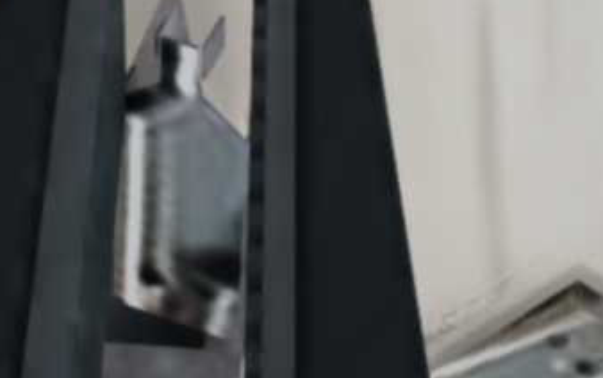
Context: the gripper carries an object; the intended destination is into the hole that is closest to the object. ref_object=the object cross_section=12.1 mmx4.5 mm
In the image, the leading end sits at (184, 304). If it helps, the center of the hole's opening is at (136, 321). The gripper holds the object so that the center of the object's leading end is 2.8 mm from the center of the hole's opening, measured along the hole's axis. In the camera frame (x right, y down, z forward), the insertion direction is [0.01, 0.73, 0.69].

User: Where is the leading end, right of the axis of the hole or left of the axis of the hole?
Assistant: right
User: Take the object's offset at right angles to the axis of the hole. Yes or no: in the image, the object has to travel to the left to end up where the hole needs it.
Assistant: Yes
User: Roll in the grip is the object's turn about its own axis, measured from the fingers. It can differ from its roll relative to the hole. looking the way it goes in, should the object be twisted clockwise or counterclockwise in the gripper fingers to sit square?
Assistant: counterclockwise
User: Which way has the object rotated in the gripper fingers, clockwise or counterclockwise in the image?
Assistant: Clockwise
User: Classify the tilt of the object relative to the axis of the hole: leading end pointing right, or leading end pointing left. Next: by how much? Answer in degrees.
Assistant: 0°
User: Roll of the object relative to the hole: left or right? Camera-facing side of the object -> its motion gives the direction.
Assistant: left
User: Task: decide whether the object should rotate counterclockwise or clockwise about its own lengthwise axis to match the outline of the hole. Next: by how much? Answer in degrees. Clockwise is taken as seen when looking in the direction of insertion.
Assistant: counterclockwise, 19°
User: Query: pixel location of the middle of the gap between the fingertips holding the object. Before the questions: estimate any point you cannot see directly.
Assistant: (187, 20)
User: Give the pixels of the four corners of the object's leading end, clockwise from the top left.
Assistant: (134, 265), (255, 307), (237, 343), (113, 300)
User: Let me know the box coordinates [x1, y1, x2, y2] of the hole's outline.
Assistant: [64, 294, 208, 349]
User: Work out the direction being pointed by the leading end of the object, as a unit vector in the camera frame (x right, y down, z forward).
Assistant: [0.02, 0.73, 0.68]
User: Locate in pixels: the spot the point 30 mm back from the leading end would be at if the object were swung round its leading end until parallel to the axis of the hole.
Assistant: (191, 70)
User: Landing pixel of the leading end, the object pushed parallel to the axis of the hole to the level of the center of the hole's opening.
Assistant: (184, 322)
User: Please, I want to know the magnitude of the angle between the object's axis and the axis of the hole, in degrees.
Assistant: 0°
